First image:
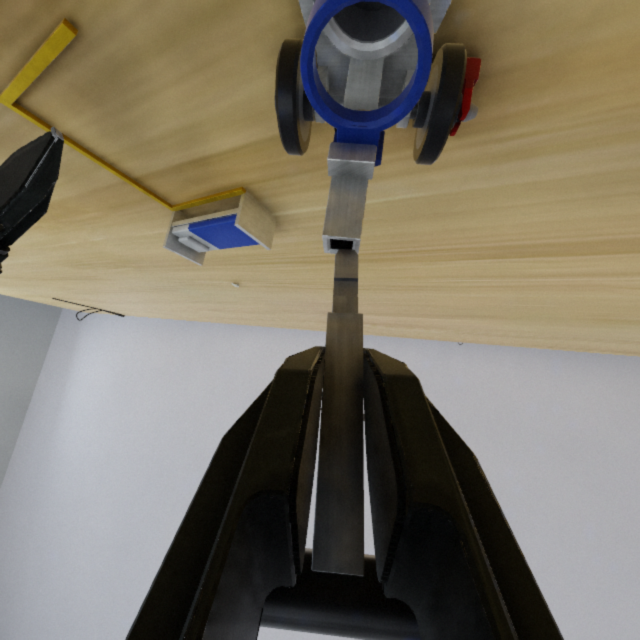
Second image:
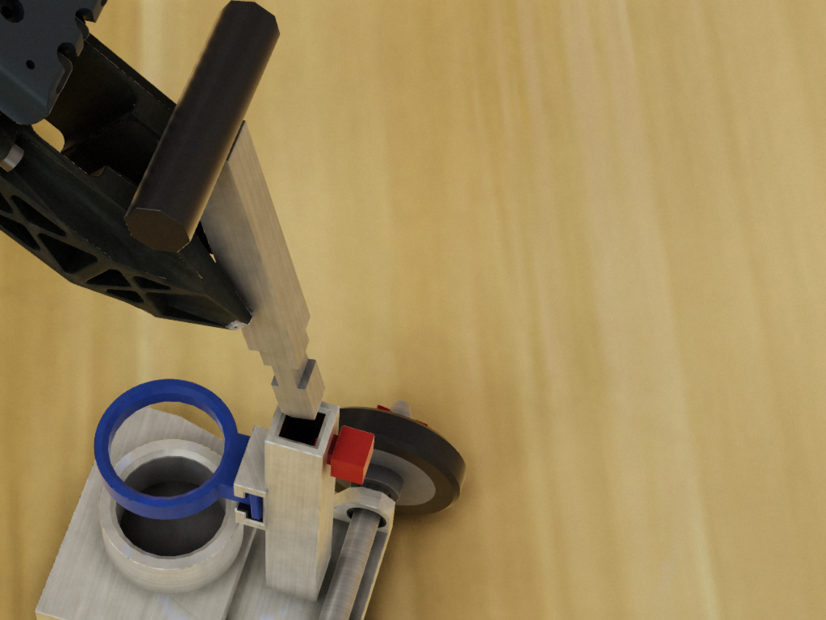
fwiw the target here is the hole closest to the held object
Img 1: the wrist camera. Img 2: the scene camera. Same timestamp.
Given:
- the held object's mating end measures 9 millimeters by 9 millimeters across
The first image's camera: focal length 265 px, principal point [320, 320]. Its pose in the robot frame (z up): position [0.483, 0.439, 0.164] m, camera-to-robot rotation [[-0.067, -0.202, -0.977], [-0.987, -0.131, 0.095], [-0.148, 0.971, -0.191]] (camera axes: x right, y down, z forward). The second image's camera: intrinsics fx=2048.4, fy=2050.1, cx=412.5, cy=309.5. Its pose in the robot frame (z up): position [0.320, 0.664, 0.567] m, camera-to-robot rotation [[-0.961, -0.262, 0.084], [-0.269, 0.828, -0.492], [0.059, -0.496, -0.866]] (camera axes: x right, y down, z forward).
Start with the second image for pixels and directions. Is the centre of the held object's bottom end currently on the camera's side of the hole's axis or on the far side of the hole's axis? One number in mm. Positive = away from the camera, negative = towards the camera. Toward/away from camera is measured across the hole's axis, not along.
2.5

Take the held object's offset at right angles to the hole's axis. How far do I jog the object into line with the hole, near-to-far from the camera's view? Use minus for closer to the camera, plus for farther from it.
-2.5 mm

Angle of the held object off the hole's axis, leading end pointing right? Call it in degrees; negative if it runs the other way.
13

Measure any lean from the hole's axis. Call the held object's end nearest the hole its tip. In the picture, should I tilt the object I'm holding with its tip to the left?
Yes
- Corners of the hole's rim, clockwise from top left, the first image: [328, 239], [354, 241], [352, 253], [329, 251]
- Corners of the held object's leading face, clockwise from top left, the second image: [297, 395], [324, 398], [315, 422], [288, 418]
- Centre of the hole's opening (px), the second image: [302, 423]
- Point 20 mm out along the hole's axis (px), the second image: [303, 385]
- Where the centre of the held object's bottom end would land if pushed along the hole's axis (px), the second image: [306, 414]
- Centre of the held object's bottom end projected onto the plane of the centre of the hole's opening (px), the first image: [347, 247]

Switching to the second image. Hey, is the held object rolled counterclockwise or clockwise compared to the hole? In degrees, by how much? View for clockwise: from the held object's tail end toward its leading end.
0°

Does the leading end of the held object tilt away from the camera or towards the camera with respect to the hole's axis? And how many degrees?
9° towards

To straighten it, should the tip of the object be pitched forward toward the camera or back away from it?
The tip should be pitched back away from the camera.
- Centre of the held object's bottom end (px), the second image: [306, 408]
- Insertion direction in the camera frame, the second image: [-0.06, 0.50, 0.87]
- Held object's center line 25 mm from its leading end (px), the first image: [344, 307]
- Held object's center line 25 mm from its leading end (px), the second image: [284, 347]
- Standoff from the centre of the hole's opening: 2.9 mm
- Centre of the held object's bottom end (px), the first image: [346, 254]
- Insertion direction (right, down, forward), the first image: [0.15, -0.97, 0.19]
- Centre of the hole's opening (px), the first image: [340, 246]
